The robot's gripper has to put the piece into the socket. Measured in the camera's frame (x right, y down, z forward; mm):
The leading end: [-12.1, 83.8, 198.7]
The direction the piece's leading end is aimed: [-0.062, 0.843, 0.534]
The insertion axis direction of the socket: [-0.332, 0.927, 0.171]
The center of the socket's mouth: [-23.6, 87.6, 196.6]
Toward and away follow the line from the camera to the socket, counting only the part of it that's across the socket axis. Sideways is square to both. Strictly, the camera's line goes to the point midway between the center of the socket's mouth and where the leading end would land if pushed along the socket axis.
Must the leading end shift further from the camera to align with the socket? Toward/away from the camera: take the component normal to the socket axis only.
No
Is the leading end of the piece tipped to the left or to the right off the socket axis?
Right
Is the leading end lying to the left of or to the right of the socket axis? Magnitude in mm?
Right, 9 mm
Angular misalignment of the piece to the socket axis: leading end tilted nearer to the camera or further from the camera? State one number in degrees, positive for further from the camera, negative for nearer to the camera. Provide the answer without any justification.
24
